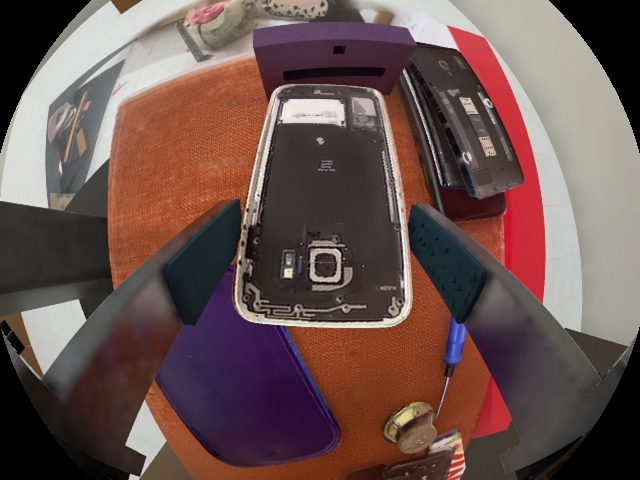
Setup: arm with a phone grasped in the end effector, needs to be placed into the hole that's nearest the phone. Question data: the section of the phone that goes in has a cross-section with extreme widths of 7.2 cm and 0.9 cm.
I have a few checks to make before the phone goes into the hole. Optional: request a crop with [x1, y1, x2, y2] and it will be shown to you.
[140, 10, 490, 360]
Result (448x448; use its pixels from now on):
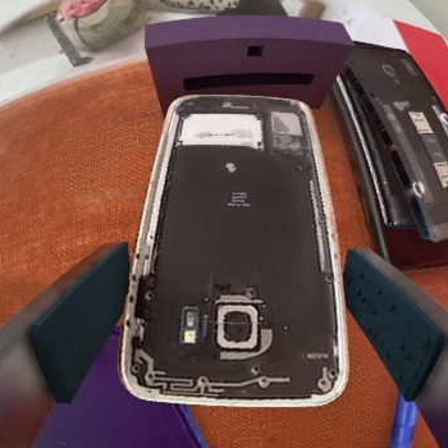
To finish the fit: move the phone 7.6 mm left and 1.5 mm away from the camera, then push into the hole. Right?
No. That move goes the wrong way. Tilt the phone's rear end 6° right and 20° away from the camera, pivoting on its leading end. Shift the phone 7.6 mm right and 1.5 mm away from the camera. Then slide it straight in.
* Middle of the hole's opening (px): (250, 79)
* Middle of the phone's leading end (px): (241, 101)
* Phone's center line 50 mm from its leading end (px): (239, 165)
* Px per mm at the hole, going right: 1.8
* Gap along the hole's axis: 16.0 mm
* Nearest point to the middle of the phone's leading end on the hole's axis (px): (255, 100)
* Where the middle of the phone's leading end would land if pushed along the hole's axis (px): (236, 80)
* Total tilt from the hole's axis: 21°
